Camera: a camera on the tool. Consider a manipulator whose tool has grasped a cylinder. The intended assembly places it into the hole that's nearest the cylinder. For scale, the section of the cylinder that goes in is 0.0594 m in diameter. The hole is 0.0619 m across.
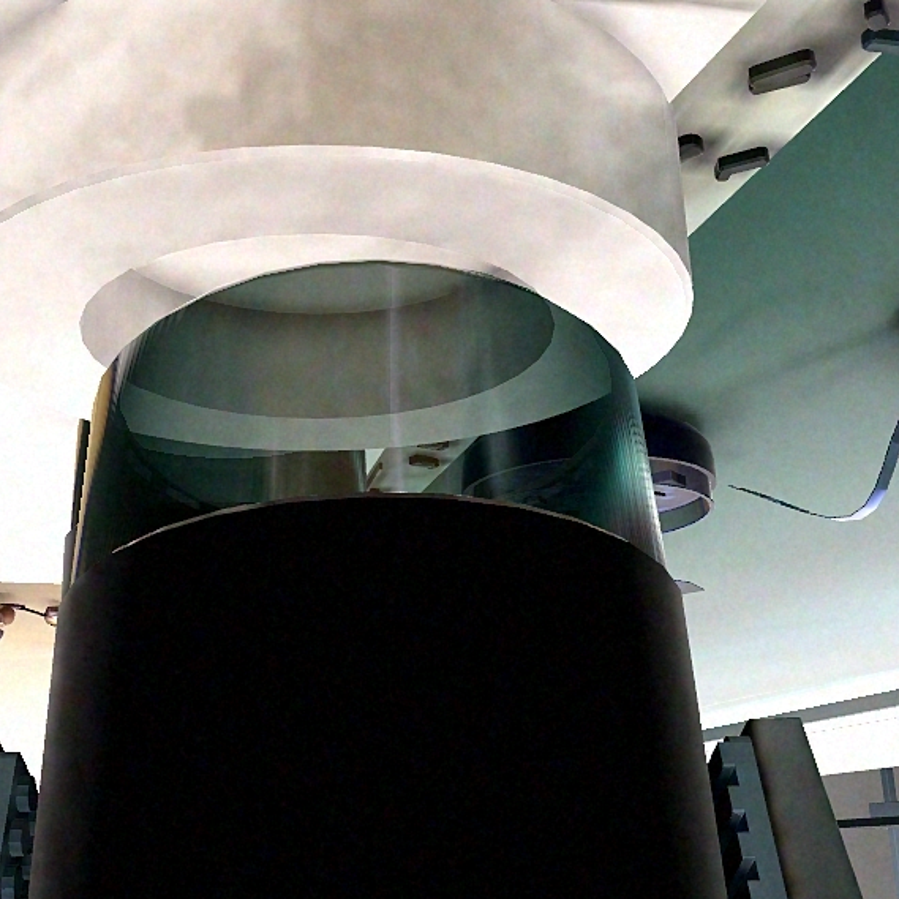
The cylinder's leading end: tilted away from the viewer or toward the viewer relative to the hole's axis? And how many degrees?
12° away
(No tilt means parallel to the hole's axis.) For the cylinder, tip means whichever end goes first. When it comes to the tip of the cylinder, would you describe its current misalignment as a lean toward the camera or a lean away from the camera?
Away
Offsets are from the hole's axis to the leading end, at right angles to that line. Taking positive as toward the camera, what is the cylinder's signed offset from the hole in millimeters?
+24 mm
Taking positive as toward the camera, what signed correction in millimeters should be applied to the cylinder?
-24 mm
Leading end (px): [366, 410]
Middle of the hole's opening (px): [319, 342]
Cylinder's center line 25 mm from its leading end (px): [371, 620]
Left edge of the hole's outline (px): [83, 344]
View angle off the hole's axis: 68°
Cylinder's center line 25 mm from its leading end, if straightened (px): [370, 634]
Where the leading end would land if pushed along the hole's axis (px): [363, 260]
